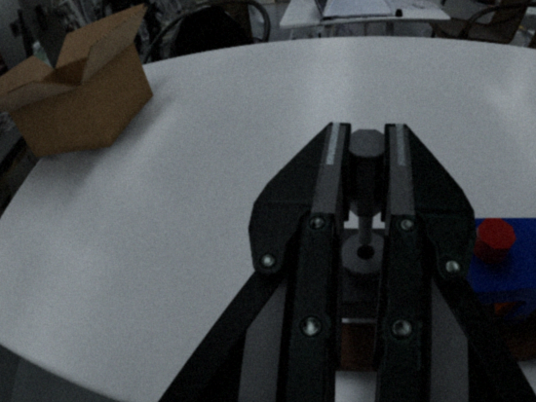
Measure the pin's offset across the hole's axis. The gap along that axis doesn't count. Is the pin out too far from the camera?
No
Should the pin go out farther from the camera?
Yes
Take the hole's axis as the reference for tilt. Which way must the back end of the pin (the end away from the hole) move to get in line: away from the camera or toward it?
Away from the camera
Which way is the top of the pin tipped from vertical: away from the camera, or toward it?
toward
